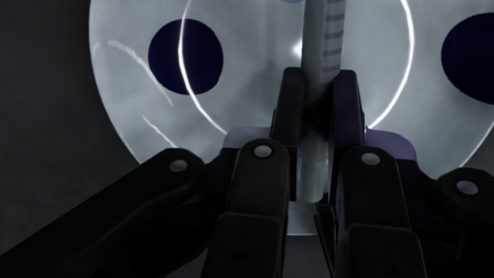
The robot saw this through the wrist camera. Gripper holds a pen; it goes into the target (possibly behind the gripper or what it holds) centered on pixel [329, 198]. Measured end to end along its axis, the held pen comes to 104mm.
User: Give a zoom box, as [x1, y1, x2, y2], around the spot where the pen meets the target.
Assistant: [220, 120, 360, 260]
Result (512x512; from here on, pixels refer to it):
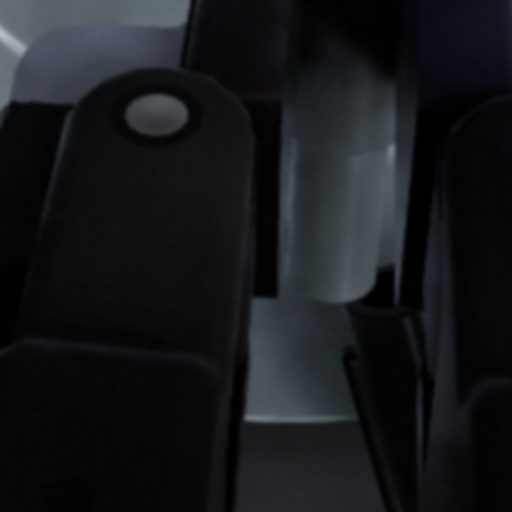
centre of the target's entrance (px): x=400, y=286
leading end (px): x=331, y=274
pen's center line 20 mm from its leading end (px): x=344, y=102
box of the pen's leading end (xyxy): [286, 247, 375, 302]
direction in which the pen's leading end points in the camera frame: [0.02, 0.85, 0.52]
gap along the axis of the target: 5.5 mm
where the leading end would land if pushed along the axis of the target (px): x=344, y=324
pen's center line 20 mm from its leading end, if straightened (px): x=279, y=86
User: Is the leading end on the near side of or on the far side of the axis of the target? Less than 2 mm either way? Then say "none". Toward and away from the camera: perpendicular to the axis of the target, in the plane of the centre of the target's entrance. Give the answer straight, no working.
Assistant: near side
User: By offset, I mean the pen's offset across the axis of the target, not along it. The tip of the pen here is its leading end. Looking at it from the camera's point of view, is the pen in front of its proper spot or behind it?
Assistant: front
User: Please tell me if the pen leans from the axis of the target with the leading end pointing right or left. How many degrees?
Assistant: left, 16 deg
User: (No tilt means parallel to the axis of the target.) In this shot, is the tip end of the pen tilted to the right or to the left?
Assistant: It's tilted to the left.
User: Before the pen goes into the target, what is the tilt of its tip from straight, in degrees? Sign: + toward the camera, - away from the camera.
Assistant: -15°
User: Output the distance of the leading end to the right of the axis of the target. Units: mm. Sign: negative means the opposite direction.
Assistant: -6.3
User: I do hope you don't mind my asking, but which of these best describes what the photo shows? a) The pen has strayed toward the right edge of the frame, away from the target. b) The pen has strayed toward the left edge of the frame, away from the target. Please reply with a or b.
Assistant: b
